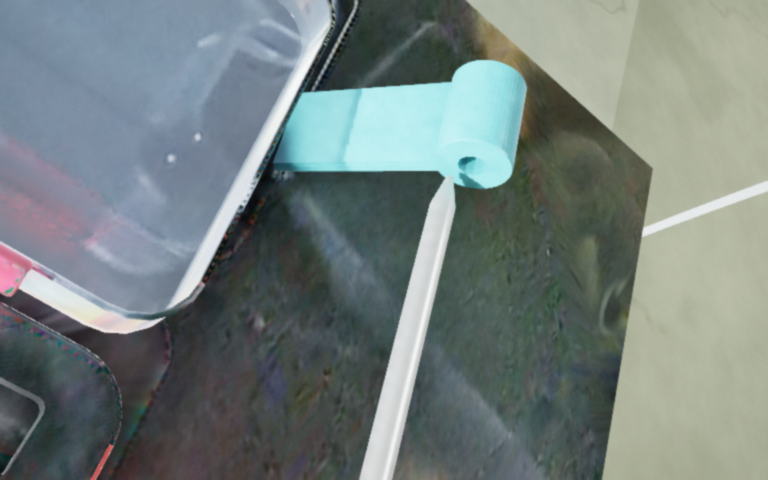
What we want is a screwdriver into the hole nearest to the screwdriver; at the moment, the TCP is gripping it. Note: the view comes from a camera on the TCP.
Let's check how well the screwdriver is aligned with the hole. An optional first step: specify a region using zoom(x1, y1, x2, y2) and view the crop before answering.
zoom(360, 130, 530, 300)
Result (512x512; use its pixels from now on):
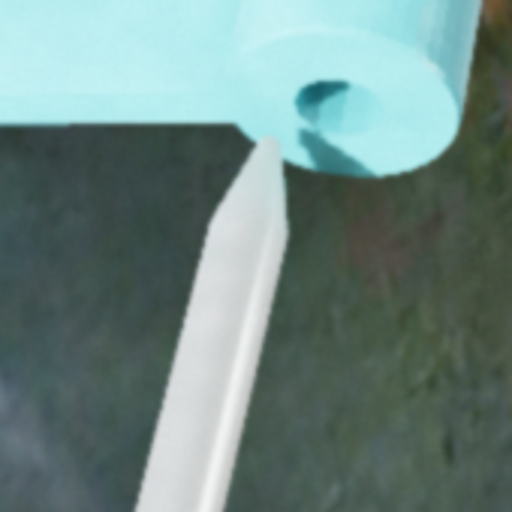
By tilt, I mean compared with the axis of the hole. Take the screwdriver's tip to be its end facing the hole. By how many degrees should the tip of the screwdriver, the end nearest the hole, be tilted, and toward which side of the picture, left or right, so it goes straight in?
2° to the left
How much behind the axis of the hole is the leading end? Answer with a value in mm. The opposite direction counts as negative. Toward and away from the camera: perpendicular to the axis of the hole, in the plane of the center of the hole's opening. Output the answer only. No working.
1.5
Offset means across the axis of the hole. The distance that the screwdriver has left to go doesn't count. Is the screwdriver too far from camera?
Yes
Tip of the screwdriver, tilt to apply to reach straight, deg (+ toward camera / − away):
3°
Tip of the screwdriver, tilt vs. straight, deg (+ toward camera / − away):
-3°
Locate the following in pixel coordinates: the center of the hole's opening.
[340, 107]
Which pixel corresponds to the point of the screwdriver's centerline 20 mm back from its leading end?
[212, 367]
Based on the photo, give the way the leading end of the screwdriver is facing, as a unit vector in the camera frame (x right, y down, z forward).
[0.24, -0.81, 0.53]
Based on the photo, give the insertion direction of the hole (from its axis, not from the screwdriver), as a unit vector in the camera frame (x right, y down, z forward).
[0.22, -0.85, 0.48]
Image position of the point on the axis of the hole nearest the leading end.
[332, 143]
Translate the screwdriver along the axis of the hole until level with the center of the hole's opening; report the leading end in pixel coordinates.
[278, 107]
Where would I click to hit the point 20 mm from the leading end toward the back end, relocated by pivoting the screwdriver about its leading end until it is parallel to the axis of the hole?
[219, 377]
